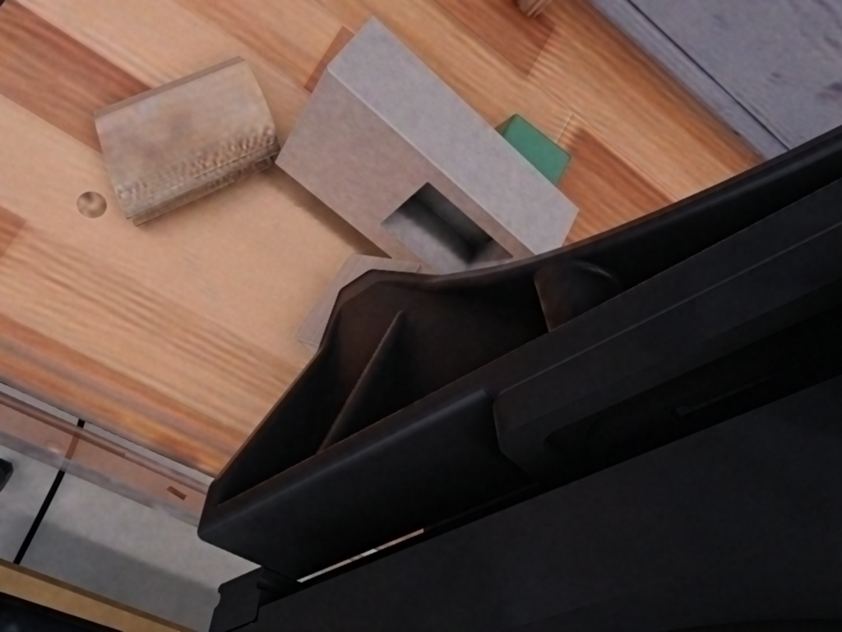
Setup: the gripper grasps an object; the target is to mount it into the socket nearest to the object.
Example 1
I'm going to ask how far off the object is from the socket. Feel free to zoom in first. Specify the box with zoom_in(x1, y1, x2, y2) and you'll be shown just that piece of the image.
zoom_in(270, 80, 560, 370)
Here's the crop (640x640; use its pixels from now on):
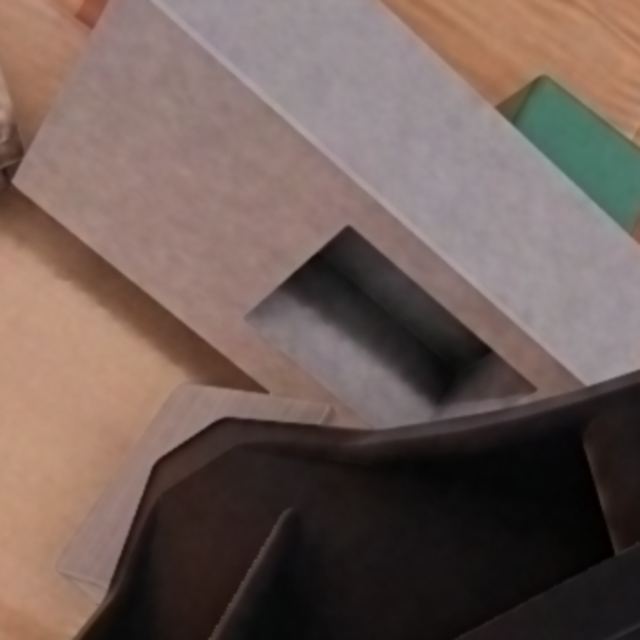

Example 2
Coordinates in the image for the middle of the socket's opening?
[382, 352]

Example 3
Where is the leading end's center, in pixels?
[317, 461]

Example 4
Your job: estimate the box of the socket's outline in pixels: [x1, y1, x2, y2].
[241, 223, 539, 455]

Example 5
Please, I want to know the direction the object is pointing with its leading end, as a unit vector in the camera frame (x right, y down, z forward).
[0.50, -0.82, 0.29]

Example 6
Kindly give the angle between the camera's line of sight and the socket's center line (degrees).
56.1 degrees

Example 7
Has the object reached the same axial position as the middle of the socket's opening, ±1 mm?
No

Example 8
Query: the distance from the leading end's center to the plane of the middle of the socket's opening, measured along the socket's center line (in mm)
20.8 mm

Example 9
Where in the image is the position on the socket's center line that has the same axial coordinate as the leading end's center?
[311, 466]

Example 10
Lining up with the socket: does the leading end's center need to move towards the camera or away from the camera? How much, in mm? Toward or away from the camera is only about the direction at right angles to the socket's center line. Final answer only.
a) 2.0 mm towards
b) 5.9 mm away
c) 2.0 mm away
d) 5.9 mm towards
c

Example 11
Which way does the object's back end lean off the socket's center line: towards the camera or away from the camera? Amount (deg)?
Away, 9.2 degrees

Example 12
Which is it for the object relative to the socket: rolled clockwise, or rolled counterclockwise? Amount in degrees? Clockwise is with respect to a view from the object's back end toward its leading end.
Clockwise, 25.1 degrees

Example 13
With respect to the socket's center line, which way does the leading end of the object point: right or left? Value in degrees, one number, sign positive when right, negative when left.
+0.4
